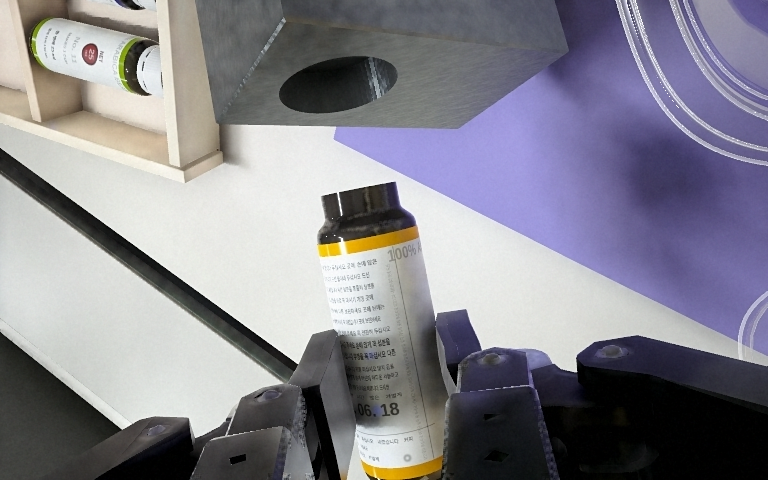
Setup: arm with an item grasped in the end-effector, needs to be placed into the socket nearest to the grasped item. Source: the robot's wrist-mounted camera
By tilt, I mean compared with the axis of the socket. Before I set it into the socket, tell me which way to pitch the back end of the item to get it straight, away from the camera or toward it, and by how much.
Toward the camera by 15°
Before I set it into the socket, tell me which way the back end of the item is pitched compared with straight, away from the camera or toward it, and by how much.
Away from the camera by 15°
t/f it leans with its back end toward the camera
false
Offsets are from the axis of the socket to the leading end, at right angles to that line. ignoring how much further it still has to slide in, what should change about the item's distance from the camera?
make it closer
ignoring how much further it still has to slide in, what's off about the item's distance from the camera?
it's too far
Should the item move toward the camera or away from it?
toward
